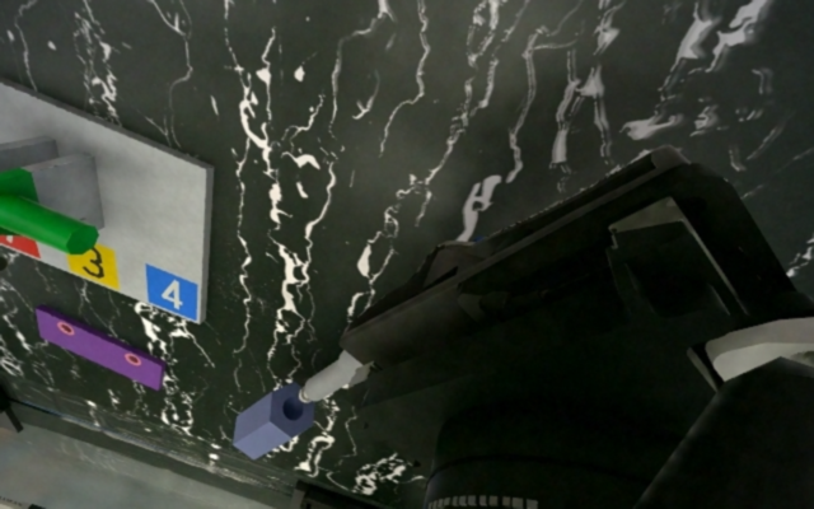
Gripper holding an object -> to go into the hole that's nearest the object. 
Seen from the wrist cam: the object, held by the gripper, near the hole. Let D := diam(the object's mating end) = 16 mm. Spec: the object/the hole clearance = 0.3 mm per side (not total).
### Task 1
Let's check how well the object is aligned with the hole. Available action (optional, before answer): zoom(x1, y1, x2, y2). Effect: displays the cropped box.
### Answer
zoom(240, 330, 370, 460)
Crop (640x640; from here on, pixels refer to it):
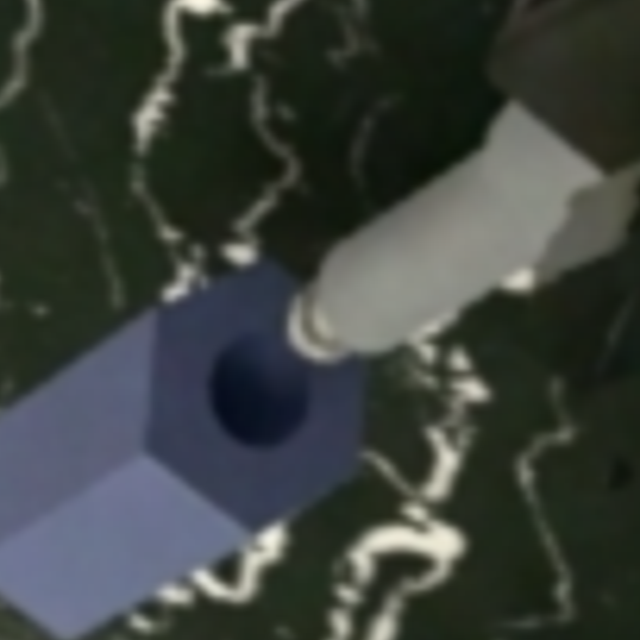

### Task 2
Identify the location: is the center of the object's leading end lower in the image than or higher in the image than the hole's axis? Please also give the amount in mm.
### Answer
Higher, 3.3 mm
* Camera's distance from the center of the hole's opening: 28.5 cm
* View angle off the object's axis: 36°
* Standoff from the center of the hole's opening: 17.9 mm
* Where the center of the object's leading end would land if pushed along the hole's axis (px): (246, 371)
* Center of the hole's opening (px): (260, 389)
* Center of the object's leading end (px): (312, 329)
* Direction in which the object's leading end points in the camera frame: [-0.69, 0.54, 0.48]

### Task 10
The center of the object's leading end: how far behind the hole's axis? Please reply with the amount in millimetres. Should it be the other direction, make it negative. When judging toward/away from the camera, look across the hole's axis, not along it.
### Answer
-0.9

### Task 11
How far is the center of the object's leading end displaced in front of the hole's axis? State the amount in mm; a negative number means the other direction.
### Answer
0.9

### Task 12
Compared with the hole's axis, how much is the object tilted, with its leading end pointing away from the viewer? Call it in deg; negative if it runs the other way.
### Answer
1
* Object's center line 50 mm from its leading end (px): (522, 197)
